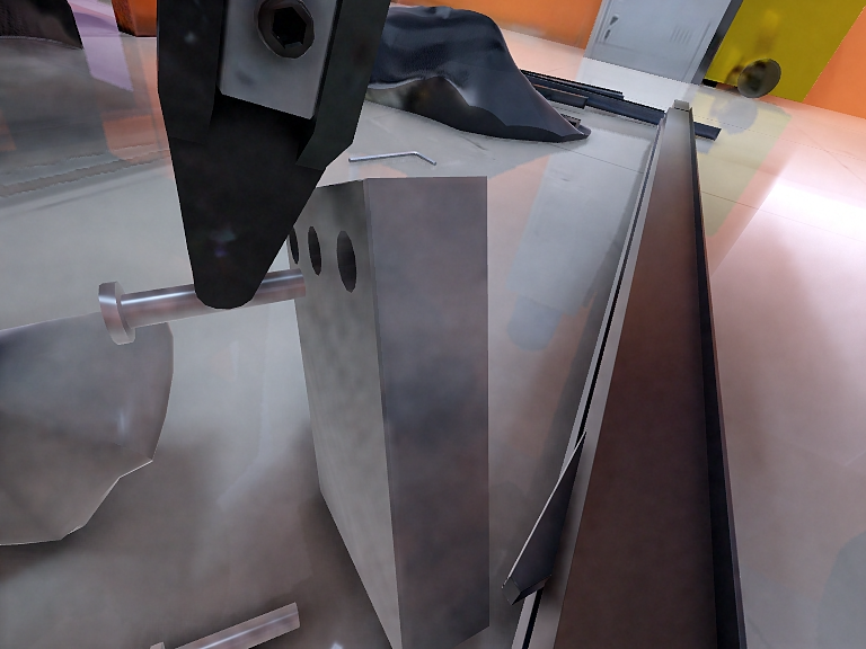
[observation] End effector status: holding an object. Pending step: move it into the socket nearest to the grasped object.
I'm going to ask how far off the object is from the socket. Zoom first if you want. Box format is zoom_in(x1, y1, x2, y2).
zoom_in(80, 110, 400, 430)
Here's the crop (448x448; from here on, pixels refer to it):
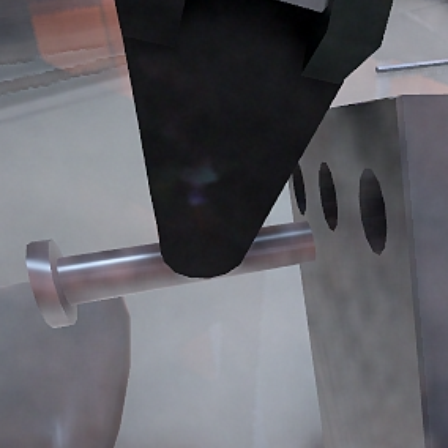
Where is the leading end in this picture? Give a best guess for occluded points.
(310, 240)
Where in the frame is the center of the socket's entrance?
(328, 196)
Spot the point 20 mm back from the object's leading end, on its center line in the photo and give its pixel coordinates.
(142, 268)
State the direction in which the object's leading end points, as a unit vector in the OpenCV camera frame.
[0.88, -0.21, 0.42]
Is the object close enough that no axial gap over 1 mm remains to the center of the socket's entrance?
no
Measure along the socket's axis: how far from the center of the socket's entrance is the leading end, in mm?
4.2 mm
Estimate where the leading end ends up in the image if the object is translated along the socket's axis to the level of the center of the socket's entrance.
(341, 237)
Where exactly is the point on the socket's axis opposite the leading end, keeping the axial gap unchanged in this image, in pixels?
(297, 199)
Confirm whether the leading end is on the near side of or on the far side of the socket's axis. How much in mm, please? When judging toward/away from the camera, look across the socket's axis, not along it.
4.4 mm to the near side
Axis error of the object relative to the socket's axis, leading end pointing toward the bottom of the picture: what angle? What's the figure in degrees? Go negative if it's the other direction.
-2.4
